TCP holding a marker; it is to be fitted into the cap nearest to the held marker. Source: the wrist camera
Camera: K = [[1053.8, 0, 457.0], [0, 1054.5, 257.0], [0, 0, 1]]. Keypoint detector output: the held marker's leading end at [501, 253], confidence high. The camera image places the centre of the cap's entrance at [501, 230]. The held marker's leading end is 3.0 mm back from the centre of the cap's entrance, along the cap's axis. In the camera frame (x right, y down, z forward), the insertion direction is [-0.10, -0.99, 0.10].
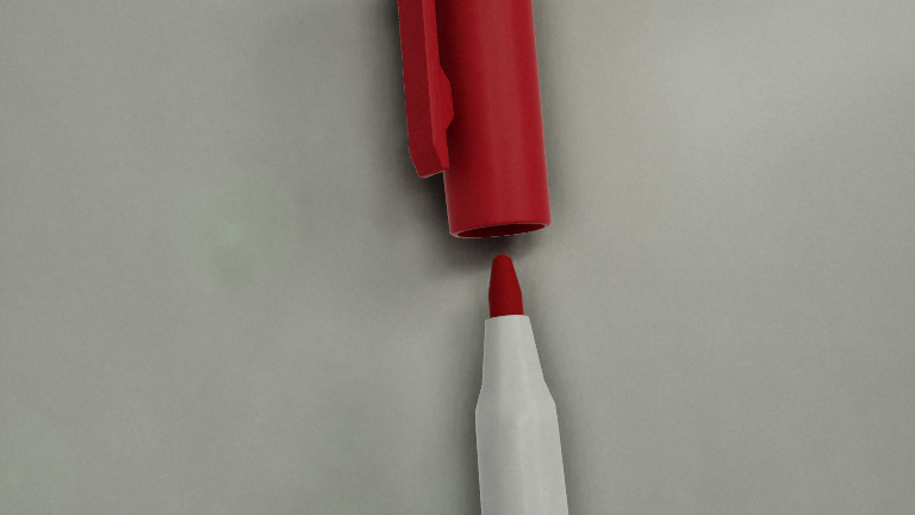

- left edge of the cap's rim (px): [457, 235]
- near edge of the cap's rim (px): [500, 225]
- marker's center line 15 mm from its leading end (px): [515, 403]
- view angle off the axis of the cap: 83 degrees
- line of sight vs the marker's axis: 78 degrees
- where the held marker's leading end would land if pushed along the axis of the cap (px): [498, 224]
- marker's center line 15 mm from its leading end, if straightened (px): [516, 403]
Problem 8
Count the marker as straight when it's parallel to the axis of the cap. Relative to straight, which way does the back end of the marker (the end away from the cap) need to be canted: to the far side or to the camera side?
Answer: Far side
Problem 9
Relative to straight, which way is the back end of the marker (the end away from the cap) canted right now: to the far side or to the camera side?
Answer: Camera side
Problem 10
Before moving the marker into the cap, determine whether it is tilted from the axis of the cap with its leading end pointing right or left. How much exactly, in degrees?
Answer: 1 degree right
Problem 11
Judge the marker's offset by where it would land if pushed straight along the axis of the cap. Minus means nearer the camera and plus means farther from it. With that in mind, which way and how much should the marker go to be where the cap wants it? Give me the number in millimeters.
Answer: +5.6 mm
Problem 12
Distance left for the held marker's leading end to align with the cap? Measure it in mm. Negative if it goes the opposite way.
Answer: -0.2
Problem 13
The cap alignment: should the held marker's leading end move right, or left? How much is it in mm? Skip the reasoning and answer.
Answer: 0.2 mm right
